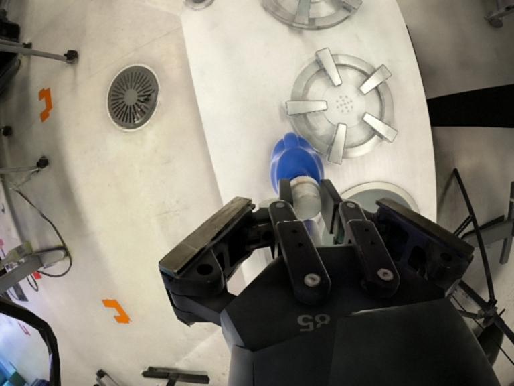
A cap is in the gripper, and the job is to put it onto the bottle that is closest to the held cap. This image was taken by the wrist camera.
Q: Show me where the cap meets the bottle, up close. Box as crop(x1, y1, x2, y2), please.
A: crop(250, 130, 350, 230)
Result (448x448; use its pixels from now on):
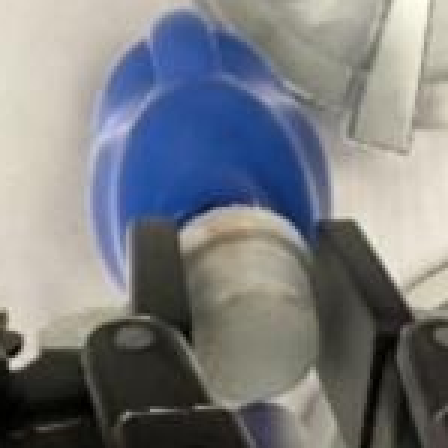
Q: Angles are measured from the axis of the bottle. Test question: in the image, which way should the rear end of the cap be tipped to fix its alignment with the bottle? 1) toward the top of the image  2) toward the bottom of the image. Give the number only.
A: 1
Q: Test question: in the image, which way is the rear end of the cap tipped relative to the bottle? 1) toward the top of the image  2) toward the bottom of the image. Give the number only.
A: 2
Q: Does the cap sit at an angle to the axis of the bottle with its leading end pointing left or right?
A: Left
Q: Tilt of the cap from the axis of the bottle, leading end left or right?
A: Left
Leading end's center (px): (235, 275)
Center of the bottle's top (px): (224, 248)
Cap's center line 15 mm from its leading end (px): (247, 319)
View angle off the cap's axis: 27.4 deg
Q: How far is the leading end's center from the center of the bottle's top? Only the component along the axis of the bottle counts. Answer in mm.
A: Hard to tell when looking along the axis: about 11 to 32 mm. A side view would help.
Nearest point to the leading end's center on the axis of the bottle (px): (232, 273)
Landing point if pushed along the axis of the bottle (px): (227, 249)
